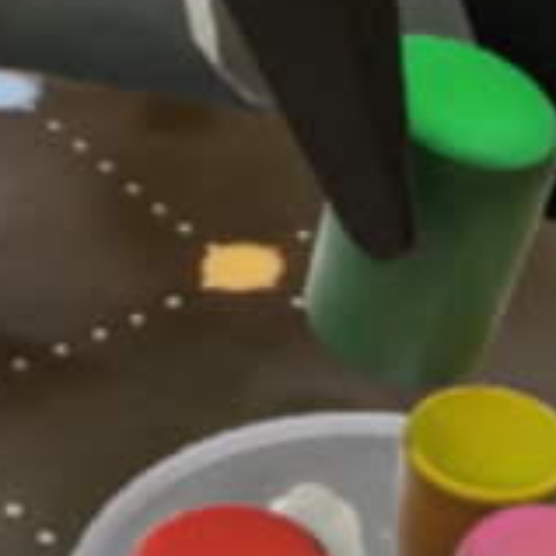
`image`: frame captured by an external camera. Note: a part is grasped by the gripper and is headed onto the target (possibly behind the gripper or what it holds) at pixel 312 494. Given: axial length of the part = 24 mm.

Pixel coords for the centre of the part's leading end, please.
[398, 318]
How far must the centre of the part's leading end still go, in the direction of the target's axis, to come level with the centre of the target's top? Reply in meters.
0.017 m
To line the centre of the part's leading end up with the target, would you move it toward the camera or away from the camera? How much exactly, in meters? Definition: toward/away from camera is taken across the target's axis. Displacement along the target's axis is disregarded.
Toward, 0.005 m
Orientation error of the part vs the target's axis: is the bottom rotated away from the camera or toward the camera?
Away
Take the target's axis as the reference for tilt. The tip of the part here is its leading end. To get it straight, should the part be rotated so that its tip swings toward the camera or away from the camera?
Toward the camera
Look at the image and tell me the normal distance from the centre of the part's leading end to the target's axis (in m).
0.009 m
